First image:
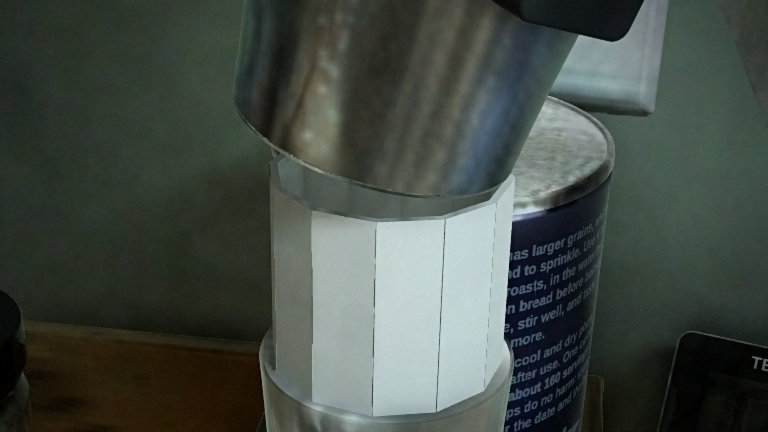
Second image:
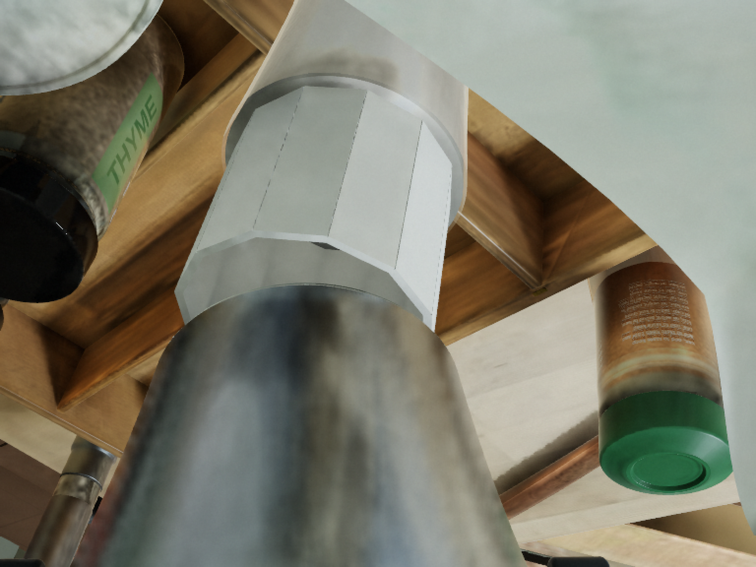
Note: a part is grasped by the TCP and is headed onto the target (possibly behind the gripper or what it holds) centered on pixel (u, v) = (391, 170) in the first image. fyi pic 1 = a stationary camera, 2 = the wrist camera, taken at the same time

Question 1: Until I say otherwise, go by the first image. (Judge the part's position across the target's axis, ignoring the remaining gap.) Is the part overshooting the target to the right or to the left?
left

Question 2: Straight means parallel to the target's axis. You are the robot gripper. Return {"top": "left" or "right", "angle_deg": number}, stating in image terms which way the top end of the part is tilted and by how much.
{"top": "right", "angle_deg": 14}

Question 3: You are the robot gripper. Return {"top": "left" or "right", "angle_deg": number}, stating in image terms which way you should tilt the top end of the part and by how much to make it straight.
{"top": "left", "angle_deg": 14}

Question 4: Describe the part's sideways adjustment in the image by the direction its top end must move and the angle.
Left, 14°

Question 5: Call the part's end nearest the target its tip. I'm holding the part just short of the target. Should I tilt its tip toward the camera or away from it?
Toward the camera.

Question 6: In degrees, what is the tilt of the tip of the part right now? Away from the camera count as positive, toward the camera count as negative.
+3°

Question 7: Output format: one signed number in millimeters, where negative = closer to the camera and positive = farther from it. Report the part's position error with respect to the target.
-5.6

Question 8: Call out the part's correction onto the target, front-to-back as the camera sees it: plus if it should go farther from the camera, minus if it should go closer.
+5.6 mm

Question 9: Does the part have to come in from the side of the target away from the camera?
No
